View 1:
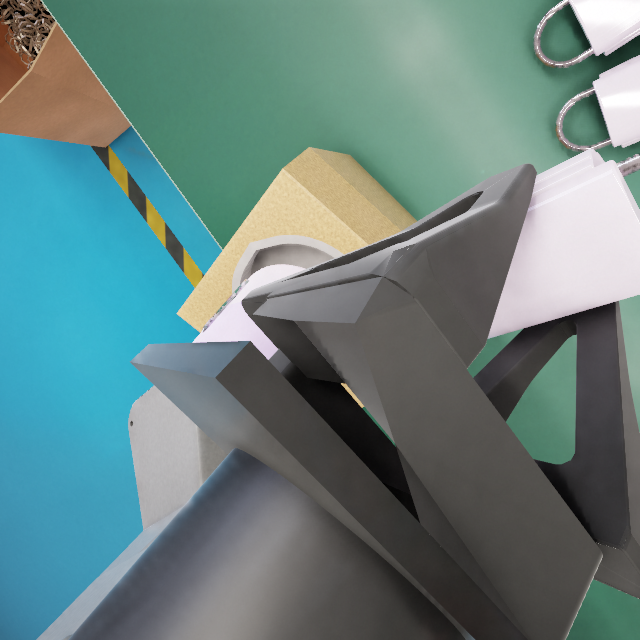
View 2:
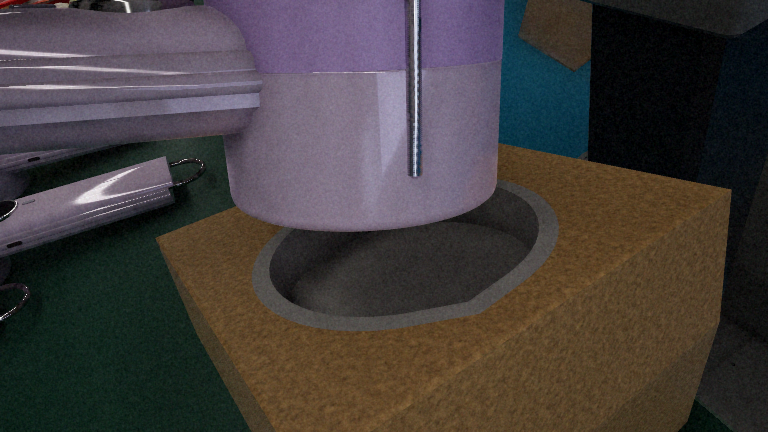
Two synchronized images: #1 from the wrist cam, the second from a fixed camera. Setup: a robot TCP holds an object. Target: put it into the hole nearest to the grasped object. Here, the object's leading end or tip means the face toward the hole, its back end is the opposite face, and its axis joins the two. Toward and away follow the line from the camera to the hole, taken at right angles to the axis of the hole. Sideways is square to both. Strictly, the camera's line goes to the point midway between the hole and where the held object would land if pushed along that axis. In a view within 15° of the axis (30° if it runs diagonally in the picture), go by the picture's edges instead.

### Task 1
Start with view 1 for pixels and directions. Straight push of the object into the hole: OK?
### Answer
No. Tilt the object's back end 2 deg to the right and 10 deg nearer to the camera, pivoting on its leading end. Move the object 3.8 mm to the left and 4.9 mm further from the camera. Then guide it straight in.
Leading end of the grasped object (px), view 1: (302, 317)
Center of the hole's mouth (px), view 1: (300, 305)
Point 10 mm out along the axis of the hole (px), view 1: (294, 315)
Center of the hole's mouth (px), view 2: (400, 234)
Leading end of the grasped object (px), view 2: (365, 187)
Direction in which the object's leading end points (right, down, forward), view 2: [0.03, 0.94, 0.33]
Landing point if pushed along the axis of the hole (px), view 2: (376, 239)
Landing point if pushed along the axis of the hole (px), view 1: (311, 302)
